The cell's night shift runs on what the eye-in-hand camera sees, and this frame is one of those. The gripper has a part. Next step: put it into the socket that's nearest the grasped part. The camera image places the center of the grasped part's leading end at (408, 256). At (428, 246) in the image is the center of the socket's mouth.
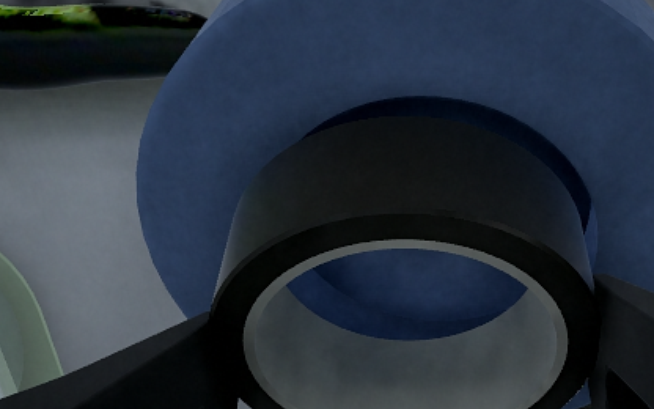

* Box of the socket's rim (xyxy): [263, 96, 596, 363]
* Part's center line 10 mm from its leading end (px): (407, 308)
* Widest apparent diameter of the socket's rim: 337 px
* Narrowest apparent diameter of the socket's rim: 265 px
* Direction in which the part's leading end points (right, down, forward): [-0.02, -0.68, 0.73]
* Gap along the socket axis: 6.1 mm
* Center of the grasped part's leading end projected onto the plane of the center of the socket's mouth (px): (411, 231)
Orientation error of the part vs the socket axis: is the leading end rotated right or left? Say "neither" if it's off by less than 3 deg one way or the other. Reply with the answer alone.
Left
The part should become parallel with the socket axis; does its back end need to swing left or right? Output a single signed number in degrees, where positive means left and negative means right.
4.8
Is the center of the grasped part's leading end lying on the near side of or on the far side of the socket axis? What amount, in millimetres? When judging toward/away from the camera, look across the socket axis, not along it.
2.5 mm to the near side
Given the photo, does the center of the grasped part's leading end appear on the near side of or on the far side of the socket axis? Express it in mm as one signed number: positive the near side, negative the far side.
2.5
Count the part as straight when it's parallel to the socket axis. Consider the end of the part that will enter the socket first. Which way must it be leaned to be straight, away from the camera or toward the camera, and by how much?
Away from the camera, 6.3°
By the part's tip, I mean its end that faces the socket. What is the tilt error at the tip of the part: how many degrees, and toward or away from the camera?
6.3° toward the camera
